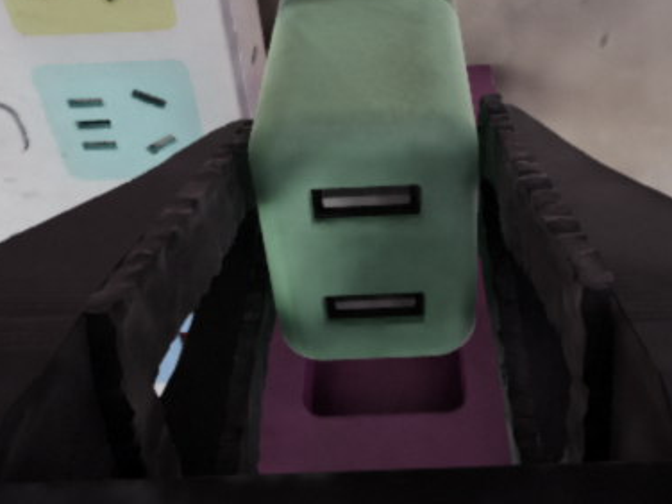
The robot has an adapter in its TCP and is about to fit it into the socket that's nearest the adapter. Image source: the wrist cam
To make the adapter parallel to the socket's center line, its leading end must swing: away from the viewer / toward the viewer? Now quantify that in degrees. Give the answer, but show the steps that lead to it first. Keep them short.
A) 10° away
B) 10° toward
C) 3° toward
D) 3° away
Leading end at x=379, y=248
30 mm back along its center line: x=367, y=93
If it were straight, that would be at x=368, y=101
The difference has a component of 8.1 px away from the viewer
At about 4.4 px/mm, that's 8.1 / 4.4 = 1.8 mm
Its back end leans asin(1.8 / 30) = 3° that way, so its leading end points toward the viewer
Answer: D

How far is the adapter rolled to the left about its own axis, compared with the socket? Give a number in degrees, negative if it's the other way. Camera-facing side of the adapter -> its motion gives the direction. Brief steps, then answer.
Across its leading end, its midline runs from x=308, y=251 to x=450, y=245
Matched to the socket, that would run from x=308, y=251 to x=450, y=245
So it's rolled about 0°
Answer: 0

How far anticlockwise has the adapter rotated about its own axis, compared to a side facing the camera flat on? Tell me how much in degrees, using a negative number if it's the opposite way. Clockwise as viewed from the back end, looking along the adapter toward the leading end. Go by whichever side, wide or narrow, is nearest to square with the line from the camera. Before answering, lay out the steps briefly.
Across its leading end, its midline runs from x=308, y=251 to x=450, y=245
Square to the camera, that would run from x=308, y=254 to x=450, y=242
So it's rolled about 3° clockwise
Answer: -3

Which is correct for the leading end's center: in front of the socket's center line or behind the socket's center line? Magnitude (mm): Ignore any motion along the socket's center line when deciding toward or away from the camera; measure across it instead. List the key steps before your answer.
Leading end at x=379, y=248, socket at x=383, y=301
Gap along the axis ≈ 26.3 mm
Pushed straight in, it lands at x=386, y=347
Its miss has a component of 46.6 px toward the viewer
Scale that way ≈ 4.54 px/mm
Offset = 46.6 / 4.54 = 10.3 mm
Answer: In front, 10.3 mm

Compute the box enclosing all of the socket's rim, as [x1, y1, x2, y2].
[301, 209, 469, 417]

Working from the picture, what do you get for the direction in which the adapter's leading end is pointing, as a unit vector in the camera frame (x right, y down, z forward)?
[0.05, 0.84, 0.54]

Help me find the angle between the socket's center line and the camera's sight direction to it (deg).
38°
